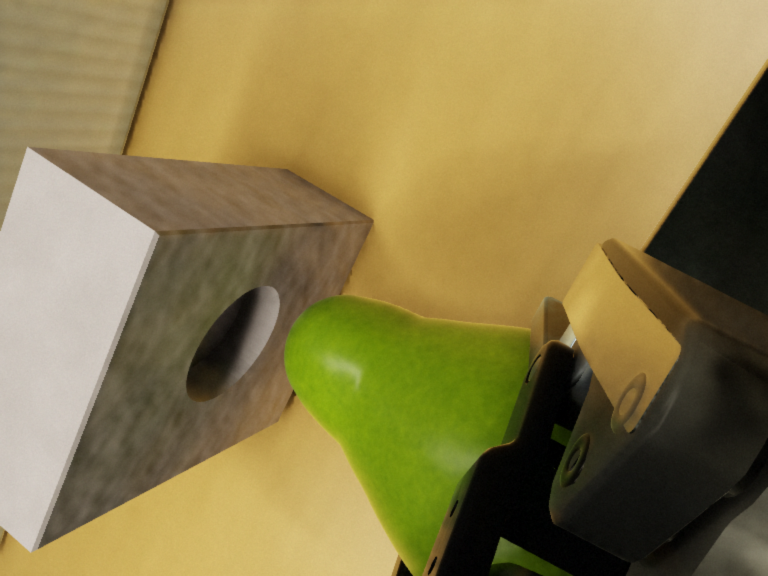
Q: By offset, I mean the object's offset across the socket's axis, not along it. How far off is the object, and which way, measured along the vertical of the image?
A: 13.6 mm toward the top
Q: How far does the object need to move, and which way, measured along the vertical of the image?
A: 13.6 mm toward the bottom
